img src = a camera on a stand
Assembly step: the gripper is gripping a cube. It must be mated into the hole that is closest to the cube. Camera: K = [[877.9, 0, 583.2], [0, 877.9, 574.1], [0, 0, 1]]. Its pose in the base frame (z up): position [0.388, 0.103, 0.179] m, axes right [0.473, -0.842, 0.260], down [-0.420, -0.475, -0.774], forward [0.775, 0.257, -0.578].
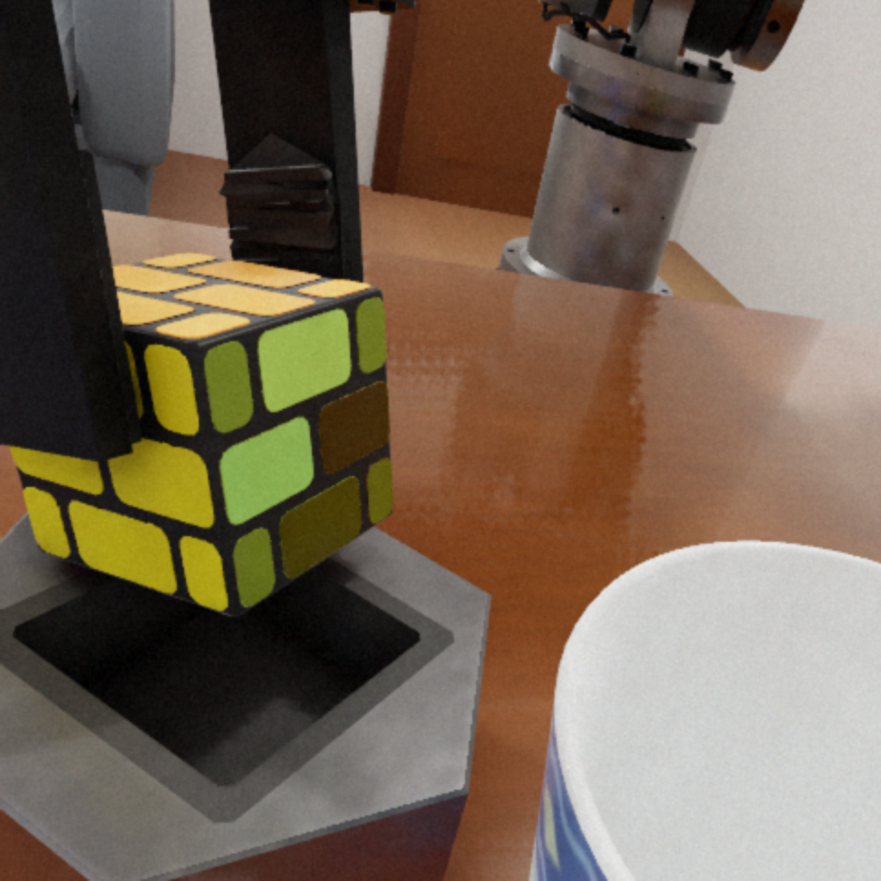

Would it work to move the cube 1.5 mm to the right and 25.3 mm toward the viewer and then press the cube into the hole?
Not yet. Swing the cube's tail end 9° to the right and 10° toward the viewer, pivoting on its lower end. Roll it 5° clockwise, as seen from its tail end. Then make that move, and push it straight in.
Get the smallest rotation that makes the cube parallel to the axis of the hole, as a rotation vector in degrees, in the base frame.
[13, 0, 0]
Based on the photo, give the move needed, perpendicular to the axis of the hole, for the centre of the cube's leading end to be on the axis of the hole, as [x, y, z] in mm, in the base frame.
[-16.7, -19.2, 0.0]
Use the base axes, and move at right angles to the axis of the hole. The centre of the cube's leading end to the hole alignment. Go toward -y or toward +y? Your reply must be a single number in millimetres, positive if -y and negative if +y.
19.2
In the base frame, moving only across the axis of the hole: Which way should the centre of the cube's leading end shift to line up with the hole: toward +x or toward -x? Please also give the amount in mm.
-x, 16.7 mm
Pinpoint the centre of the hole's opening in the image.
[232, 634]
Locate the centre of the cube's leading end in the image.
[228, 532]
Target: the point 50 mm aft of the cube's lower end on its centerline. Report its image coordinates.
[193, 303]
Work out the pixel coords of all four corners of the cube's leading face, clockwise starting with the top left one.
[34, 553], [222, 466], [398, 514], [237, 623]
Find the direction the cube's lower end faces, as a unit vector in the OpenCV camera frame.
[-0.07, 0.86, 0.50]
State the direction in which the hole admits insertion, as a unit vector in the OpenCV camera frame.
[-0.26, 0.77, 0.58]
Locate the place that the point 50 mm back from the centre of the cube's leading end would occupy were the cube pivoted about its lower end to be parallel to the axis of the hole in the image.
[235, 320]
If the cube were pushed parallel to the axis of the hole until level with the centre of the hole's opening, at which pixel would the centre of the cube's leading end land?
[227, 557]
